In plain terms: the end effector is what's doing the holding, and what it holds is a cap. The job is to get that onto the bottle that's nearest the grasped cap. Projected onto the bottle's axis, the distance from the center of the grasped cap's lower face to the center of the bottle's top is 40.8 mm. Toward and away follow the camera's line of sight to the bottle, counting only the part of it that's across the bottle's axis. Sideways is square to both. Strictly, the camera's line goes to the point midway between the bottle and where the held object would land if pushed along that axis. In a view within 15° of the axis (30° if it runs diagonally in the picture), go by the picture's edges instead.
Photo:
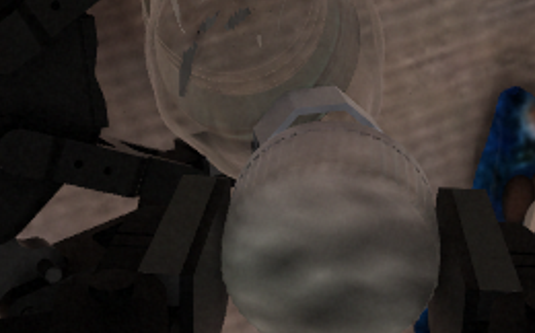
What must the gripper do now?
Tilt the cap's tail end 13.1° right, pivoting on its leading end. Shift the cap 2.6 mm right and 8.3 mm farther from the camera. Then guide it straight on.

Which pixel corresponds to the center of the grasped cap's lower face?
[332, 212]

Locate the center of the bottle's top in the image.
[324, 165]

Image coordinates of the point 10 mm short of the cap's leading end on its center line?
[330, 244]

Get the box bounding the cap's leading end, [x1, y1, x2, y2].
[231, 119, 433, 298]
